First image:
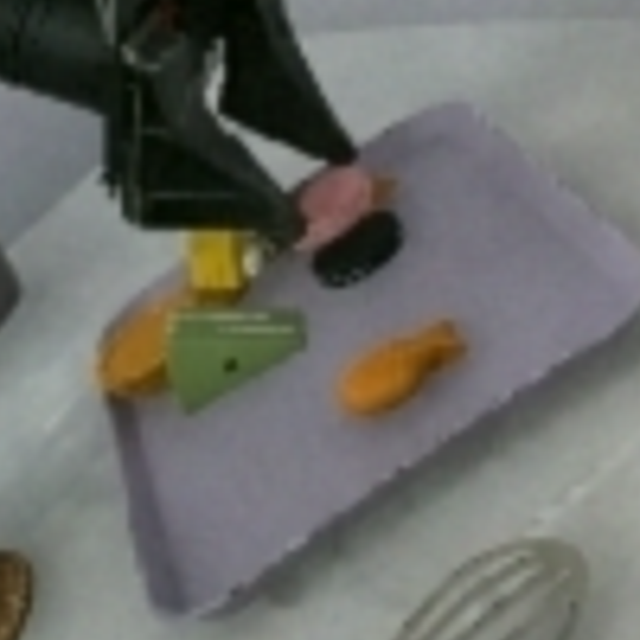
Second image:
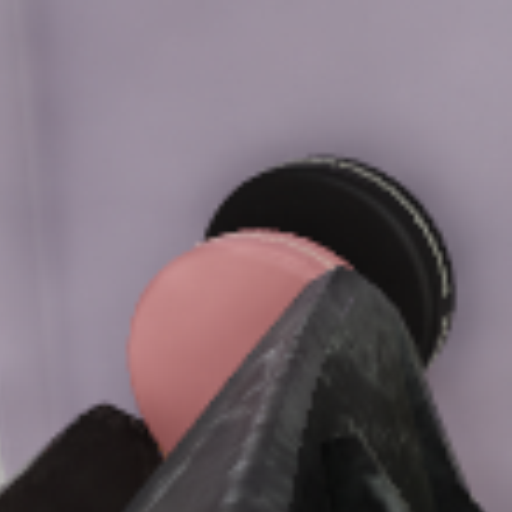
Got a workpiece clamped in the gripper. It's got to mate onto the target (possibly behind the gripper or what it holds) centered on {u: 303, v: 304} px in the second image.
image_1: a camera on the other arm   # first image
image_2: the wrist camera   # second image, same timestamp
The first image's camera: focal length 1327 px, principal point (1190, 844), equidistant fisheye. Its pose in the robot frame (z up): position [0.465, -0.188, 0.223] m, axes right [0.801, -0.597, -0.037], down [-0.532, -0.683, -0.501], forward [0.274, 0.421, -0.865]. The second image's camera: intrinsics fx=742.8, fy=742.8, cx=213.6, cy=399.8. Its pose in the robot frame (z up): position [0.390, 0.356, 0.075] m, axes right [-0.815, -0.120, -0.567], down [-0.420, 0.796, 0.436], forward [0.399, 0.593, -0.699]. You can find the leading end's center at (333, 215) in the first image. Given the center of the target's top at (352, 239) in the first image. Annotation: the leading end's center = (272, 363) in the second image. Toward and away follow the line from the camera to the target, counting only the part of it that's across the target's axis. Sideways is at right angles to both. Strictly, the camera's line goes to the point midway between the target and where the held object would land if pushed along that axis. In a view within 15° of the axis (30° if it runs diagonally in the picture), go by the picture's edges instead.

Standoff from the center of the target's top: 14 mm
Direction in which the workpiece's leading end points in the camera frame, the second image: [0.48, -0.39, 0.78]
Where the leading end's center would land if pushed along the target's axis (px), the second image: (313, 331)

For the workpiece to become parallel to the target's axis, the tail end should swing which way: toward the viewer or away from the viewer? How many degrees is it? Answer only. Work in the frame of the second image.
Away, 7 degrees

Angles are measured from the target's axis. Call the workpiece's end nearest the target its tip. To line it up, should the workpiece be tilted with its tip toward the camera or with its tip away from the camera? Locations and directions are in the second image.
Tilt it 7° with its tip toward the camera.
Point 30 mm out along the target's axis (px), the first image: (326, 187)
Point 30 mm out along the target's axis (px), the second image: (205, 375)
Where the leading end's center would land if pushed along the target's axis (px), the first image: (345, 239)
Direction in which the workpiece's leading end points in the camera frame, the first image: [0.05, 0.39, 0.92]

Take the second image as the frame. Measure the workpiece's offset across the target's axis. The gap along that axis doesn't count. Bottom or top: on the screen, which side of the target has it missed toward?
bottom

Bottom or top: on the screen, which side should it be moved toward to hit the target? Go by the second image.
top
